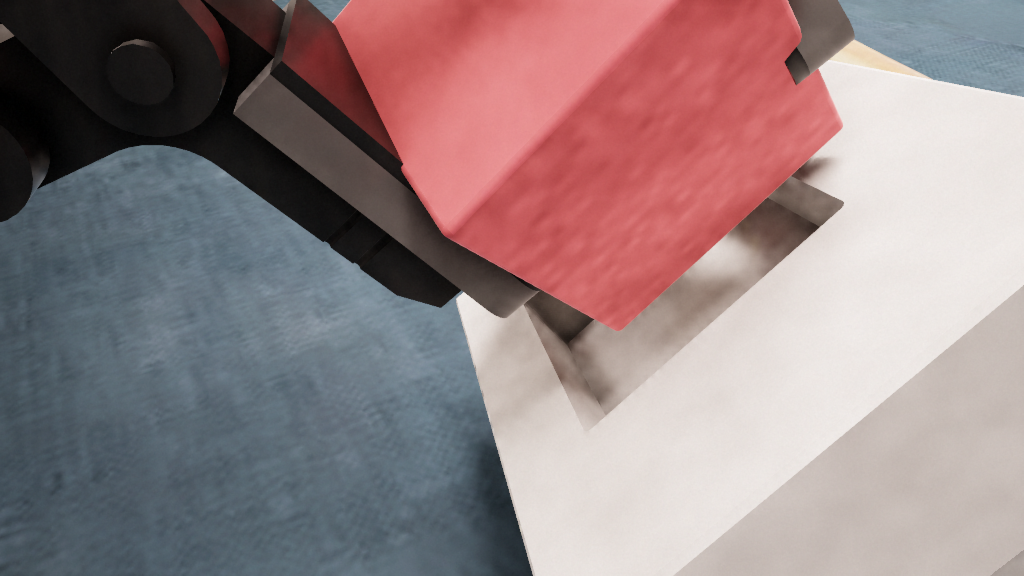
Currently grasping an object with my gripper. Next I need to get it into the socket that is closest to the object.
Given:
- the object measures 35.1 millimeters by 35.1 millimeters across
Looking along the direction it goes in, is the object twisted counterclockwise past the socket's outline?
No.
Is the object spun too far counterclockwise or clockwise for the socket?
Clockwise
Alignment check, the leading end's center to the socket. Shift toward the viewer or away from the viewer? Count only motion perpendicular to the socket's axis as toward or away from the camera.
toward
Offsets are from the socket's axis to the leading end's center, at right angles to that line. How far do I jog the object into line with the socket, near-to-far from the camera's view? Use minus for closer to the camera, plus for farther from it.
-5.7 mm
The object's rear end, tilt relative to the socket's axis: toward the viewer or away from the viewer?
toward
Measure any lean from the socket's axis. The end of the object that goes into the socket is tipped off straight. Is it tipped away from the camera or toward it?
away
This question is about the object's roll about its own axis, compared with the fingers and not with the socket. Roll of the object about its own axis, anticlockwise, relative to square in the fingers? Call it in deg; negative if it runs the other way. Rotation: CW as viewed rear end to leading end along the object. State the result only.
6
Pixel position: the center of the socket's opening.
[653, 262]
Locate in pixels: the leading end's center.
[643, 150]
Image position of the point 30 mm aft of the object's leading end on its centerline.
[520, 21]
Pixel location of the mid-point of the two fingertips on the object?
[611, 118]
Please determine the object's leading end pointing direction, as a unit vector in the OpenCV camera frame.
[0.55, 0.29, 0.79]
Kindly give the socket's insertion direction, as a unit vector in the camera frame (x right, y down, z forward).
[0.67, 0.63, 0.39]
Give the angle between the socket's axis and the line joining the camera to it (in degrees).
61°
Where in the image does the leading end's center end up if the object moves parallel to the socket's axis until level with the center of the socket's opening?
[689, 204]
